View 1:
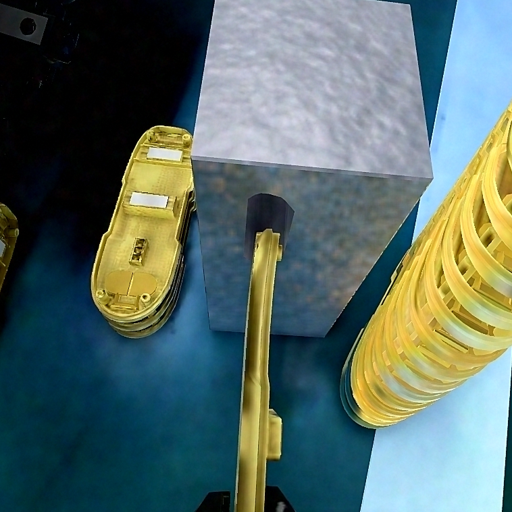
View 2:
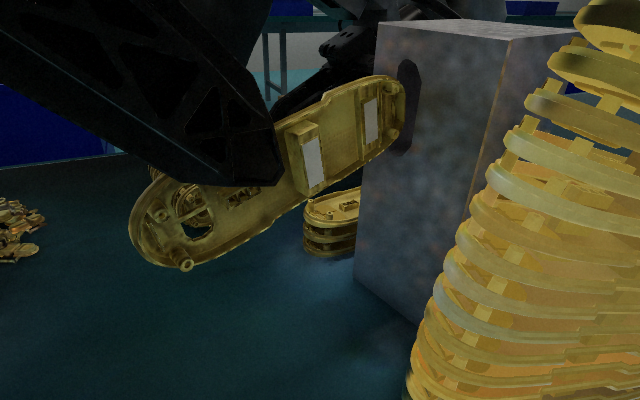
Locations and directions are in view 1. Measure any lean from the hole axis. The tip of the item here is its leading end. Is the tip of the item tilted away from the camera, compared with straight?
No

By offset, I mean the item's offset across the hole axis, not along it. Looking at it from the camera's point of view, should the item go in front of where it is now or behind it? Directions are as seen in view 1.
behind

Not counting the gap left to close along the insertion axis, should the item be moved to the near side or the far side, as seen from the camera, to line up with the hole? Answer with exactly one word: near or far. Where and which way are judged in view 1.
far

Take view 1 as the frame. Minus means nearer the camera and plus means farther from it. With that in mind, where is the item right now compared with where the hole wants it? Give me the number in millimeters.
-3.1 mm
